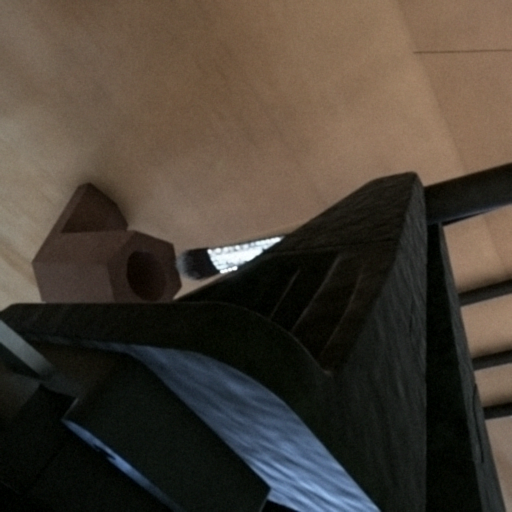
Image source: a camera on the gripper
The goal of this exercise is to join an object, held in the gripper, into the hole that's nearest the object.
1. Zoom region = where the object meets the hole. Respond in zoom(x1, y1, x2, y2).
zoom(50, 170, 280, 400)
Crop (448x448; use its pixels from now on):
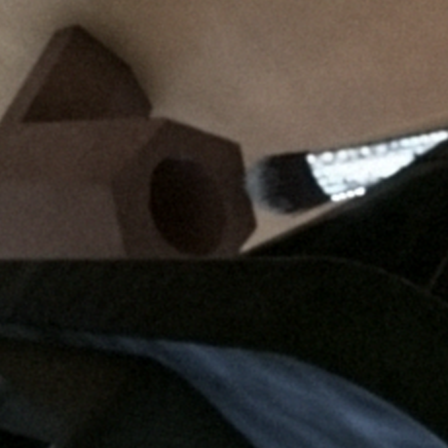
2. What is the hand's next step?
Swing the object's back end 12.1 degrees toward the bottom of the picture and 4.7 degrees toward the viewer, pivoting on its leading end. Shift the object 2.3 mm toward the bottom of the picture and 8.5 mm toward the viewer. Then guide it straight in.
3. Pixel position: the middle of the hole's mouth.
[188, 207]
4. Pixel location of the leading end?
[252, 195]
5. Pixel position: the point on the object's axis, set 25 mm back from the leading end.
[381, 161]
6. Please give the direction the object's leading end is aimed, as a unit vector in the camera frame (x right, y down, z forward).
[-0.78, 0.20, 0.60]
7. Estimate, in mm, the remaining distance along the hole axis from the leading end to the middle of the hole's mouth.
3.8 mm
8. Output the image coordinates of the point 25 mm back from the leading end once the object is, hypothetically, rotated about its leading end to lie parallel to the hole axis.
[372, 200]
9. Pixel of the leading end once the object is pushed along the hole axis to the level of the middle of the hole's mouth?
[236, 194]
